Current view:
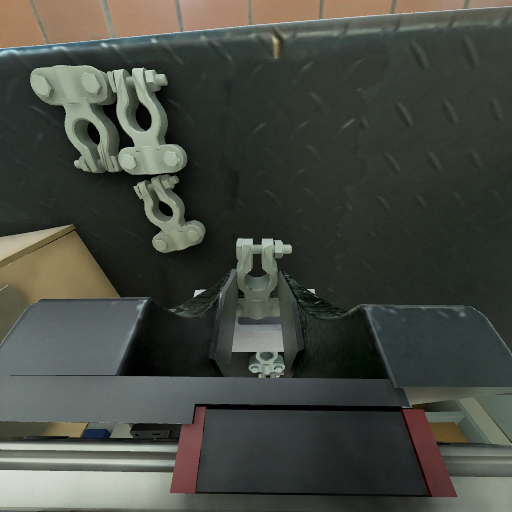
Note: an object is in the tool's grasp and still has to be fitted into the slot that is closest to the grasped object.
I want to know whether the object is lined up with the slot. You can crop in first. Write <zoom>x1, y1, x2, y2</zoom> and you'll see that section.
<zoom>190, 240, 330, 380</zoom>
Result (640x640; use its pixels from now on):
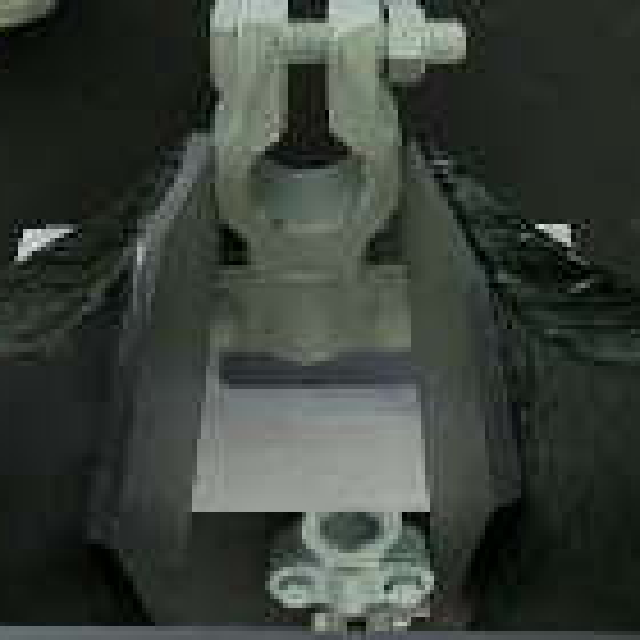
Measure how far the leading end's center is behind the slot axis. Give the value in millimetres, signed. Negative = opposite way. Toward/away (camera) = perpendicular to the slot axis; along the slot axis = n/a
-1.0
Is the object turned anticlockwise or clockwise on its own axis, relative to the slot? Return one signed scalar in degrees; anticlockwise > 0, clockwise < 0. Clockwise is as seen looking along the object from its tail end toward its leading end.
1
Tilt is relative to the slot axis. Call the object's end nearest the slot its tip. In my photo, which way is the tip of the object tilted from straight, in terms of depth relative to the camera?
Toward the camera
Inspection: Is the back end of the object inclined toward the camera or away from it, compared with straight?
The back end is inclined 13° away from the camera.
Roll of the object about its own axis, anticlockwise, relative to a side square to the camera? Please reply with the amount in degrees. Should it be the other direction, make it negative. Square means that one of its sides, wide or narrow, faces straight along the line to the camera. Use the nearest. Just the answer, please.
1
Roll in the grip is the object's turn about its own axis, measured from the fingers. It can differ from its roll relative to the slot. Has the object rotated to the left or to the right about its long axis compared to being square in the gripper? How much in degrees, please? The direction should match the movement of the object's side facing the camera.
Right, 1°
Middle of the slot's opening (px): (349, 336)
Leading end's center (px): (305, 327)
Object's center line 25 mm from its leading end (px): (306, 213)
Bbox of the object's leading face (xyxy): [185, 290, 424, 366]
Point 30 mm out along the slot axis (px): (354, 234)
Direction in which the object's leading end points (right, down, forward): [0.00, 0.85, 0.53]
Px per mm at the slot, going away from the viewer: 5.2
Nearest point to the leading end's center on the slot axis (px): (349, 322)
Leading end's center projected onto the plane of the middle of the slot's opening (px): (305, 341)
